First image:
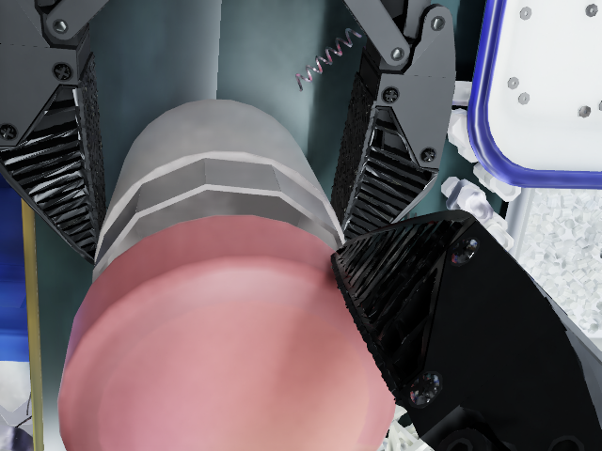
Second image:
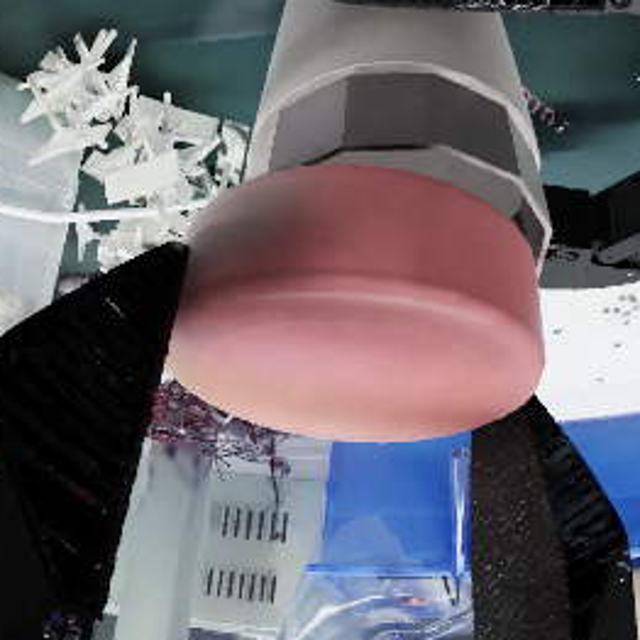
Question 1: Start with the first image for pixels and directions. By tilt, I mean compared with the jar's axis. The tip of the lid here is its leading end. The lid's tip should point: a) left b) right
b
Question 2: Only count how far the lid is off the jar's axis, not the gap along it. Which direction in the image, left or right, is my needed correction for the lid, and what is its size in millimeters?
Right, 1 mm
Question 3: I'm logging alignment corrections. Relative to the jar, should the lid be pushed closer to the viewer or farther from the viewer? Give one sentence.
It should be pushed closer to the viewer.
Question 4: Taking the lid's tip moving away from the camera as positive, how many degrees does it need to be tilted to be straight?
2°
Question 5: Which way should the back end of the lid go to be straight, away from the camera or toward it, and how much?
Toward the camera, 2 degrees.
